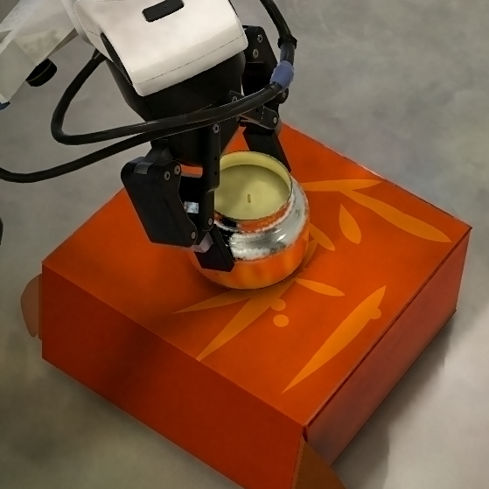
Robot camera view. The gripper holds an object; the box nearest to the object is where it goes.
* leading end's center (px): [247, 243]
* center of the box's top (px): [243, 264]
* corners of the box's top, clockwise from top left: [38, 263], [190, 123], [440, 264], [304, 428]
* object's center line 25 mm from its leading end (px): [246, 219]
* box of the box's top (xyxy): [38, 123, 440, 428]
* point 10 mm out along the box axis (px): [243, 254]
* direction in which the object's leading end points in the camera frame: [-0.11, 0.61, 0.79]
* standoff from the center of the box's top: 3.3 mm
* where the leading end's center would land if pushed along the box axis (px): [247, 246]
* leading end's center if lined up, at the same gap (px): [243, 261]

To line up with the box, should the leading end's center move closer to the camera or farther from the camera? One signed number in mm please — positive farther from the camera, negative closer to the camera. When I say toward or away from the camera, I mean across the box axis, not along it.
-15.0

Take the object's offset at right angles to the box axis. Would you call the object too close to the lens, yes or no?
No
